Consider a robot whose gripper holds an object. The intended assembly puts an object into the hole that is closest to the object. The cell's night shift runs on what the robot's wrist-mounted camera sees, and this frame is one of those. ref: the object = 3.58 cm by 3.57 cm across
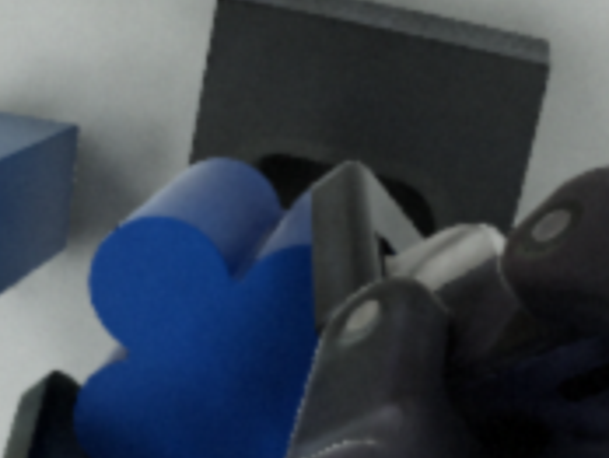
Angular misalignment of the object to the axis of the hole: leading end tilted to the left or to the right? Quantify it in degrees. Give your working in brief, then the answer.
Leading end at (272, 285)
30 mm back along its center line: (236, 351)
If it were straight, that would be at (223, 352)
The difference has a component of 12.9 px to the right
At about 7.69 px/mm, that's 12.9 / 7.69 = 1.7 mm
Its back end leans asin(1.7 / 30) = 3° that way, so its leading end points to the left
Answer: Left, 3°
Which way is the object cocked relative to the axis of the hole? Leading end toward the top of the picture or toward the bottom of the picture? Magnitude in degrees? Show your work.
Leading end at (272, 285)
30 mm back along its center line: (236, 351)
If it were straight, that would be at (223, 352)
The difference has a component of 2.4 px toward the top of the picture
At about 7.45 px/mm, that's 2.4 / 7.45 = 0.3 mm
Its back end leans asin(0.3 / 30) = 1° that way, so its leading end points toward the bottom of the picture
Answer: Down, 1°
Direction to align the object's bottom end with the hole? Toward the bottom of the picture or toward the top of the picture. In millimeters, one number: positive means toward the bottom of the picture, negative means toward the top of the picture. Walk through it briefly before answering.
Leading end at (272, 285), hole at (321, 266)
Gap along the axis ≈ 36.7 mm
Pushed straight in, it lands at (315, 227)
Its miss has a component of 39.0 px toward the top of the picture
Scale that way ≈ 5.44 px/mm
Offset = 39.0 / 5.44 = 7.2 mm
Answer: 7.2
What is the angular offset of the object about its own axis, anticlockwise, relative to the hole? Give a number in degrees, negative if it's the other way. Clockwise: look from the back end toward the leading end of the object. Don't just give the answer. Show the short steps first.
Across its leading end, its midline runs from (157, 263) to (390, 309)
Matched to the hole, that would run from (157, 260) to (389, 311)
So it's rolled about 1° anticlockwise
Answer: 1
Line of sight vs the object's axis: 18°
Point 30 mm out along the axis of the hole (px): (289, 318)
